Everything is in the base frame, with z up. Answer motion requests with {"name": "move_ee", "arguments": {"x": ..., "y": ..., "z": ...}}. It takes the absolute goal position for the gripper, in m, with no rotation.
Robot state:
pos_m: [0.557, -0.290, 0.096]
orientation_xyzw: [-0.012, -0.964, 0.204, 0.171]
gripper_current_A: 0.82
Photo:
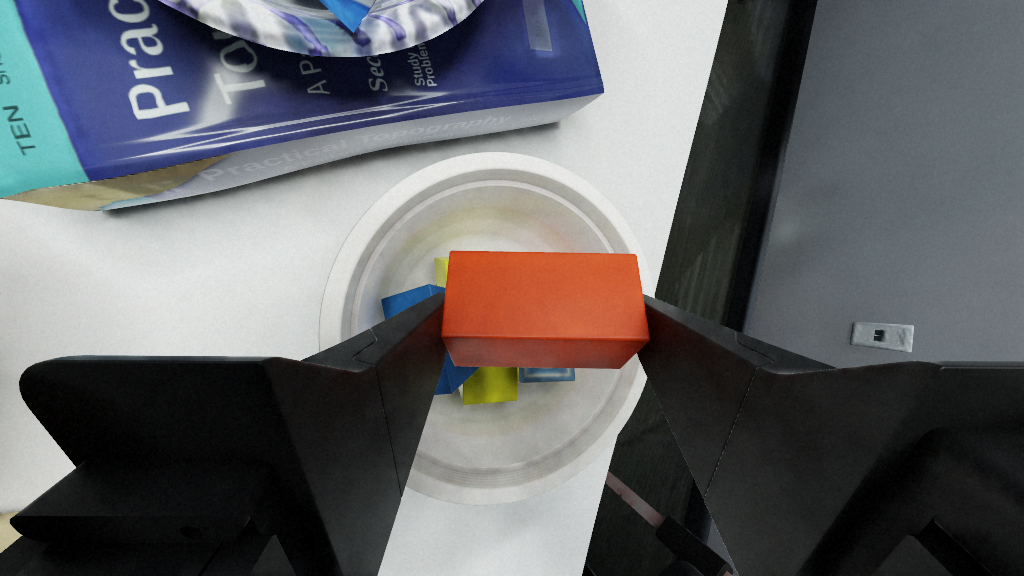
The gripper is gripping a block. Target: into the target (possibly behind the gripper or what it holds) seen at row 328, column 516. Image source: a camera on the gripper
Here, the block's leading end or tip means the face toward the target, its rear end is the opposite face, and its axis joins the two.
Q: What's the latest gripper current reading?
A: 0.82 A
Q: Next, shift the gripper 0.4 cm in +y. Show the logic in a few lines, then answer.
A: Now at [0.557, -0.290, 0.096]
Move by [0.000, 0.004, 0.000]
x: 0.557 + 0.000 = 0.557
y: -0.290 + 0.004 = -0.286
z: 0.096 + 0.000 = 0.096
Answer: {"name": "move_ee", "arguments": {"x": 0.557, "y": -0.286, "z": 0.096}}
